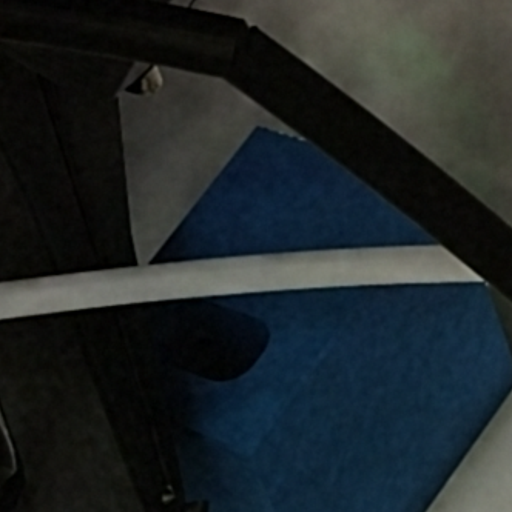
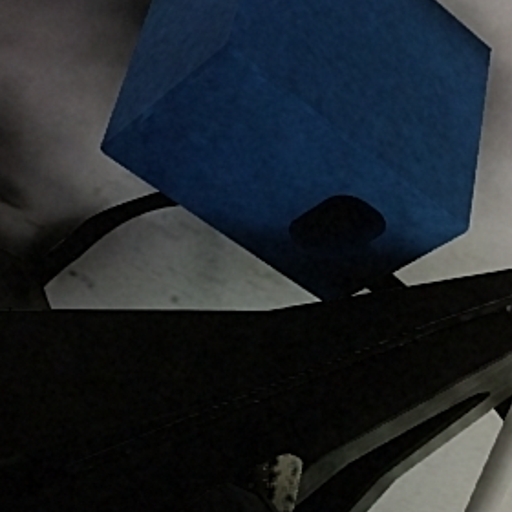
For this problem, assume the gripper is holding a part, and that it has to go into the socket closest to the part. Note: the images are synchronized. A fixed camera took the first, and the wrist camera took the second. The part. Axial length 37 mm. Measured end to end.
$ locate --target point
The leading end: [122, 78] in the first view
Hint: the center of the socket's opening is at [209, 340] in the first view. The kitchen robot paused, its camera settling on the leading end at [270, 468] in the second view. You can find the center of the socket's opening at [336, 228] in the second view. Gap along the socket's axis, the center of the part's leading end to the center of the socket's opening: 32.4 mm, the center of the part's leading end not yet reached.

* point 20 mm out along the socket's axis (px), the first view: [142, 194]
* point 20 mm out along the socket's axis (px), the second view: [306, 377]
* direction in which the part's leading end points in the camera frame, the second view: [0.17, -0.80, 0.57]
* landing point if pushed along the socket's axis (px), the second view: [323, 212]
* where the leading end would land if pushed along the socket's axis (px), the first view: [231, 321]

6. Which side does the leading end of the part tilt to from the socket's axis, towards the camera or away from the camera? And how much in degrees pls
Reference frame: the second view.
0°

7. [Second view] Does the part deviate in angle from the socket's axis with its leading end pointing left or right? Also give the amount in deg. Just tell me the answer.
1° right

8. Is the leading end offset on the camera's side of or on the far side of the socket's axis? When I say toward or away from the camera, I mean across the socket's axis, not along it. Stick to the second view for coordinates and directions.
camera's side

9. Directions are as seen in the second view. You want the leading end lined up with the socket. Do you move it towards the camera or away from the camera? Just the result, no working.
away
